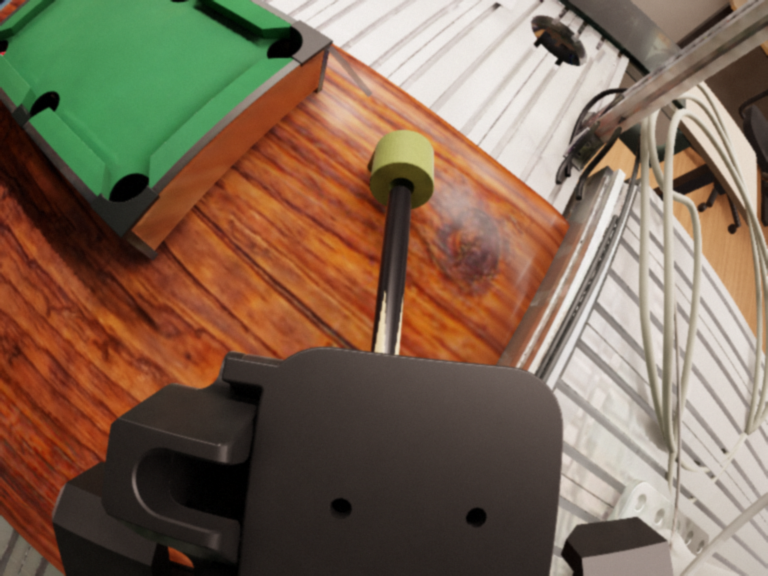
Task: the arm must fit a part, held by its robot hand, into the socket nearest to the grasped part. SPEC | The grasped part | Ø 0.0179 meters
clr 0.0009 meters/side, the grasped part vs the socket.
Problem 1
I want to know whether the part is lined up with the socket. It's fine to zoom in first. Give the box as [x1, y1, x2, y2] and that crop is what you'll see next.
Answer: [340, 160, 450, 270]
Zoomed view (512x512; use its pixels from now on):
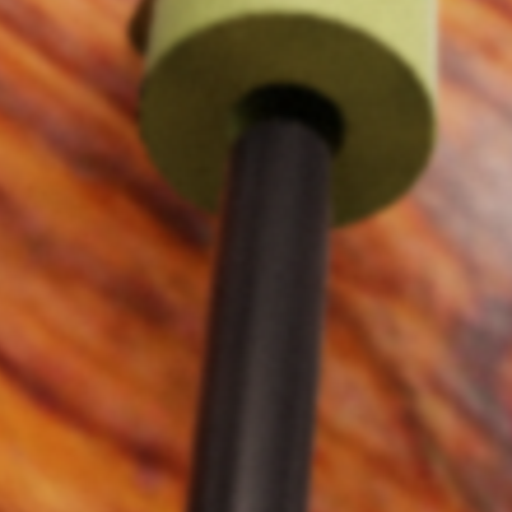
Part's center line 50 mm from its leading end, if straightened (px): (260, 383)

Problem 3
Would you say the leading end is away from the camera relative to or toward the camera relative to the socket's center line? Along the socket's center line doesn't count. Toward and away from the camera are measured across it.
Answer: Toward
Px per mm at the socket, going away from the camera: 4.5
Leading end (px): (280, 150)
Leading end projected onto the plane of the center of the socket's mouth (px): (283, 115)
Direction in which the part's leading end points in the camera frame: [0.09, -0.81, 0.58]
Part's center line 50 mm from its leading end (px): (259, 379)
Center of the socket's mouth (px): (286, 128)
